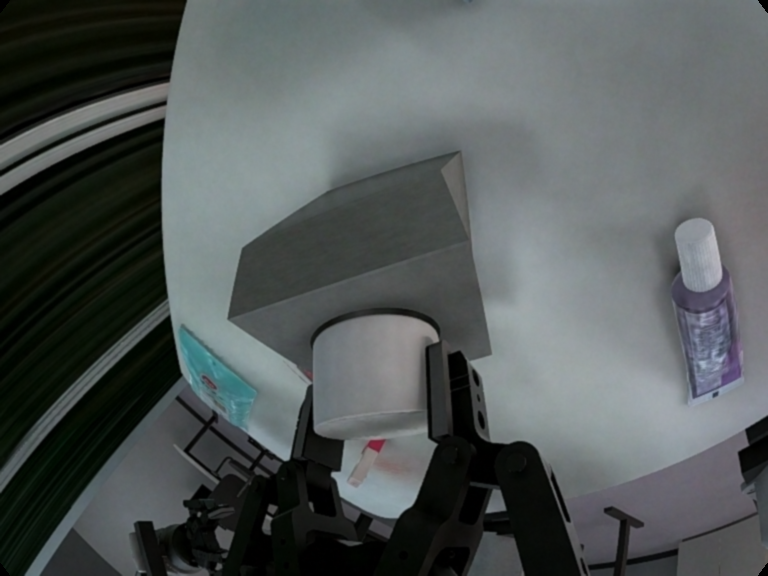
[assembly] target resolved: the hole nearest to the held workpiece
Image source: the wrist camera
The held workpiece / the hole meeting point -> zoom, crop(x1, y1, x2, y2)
crop(230, 240, 500, 510)
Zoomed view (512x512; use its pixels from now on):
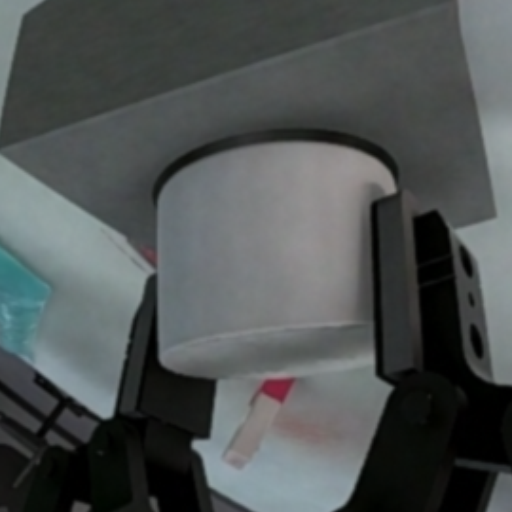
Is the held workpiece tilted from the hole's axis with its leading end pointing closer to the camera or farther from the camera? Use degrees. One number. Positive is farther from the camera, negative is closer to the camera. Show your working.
If it were straight, the held workpiece would be seen about 64° from end-on
It's seen about 65° from end-on
Its tail end leans 65 - 64 = 1° farther from the camera, so its leading end points closer to the camera
So: -1
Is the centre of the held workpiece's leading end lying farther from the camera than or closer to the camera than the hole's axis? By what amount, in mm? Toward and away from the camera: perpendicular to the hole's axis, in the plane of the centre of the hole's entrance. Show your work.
Leading end at (276, 199), hole at (276, 195)
Gap along the axis ≈ 3.3 mm
Pushed straight in, it lands at (275, 186)
Its miss has a component of 9.2 px closer to the camera
Scale that way ≈ 1.92 px/mm
Offset = 9.2 / 1.92 = 4.8 mm
So: 4.8 mm closer
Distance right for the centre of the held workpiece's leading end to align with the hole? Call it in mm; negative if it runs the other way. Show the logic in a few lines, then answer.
Leading end at (276, 199), hole at (276, 195)
Gap along the axis ≈ 3.3 mm
Pushed straight in, it lands at (275, 186)
Its miss has a component of 0.4 px left
Scale that way ≈ 4.27 px/mm
Offset = 0.4 / 4.27 = 0.1 mm
So: +0.1
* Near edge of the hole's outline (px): (269, 129)
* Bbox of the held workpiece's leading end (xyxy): [158, 138, 393, 243]
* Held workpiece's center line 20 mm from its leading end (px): (284, 282)
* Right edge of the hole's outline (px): (398, 182)
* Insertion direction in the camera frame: [-0.11, -0.80, 0.59]
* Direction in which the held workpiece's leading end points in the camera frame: [-0.09, -0.81, 0.58]
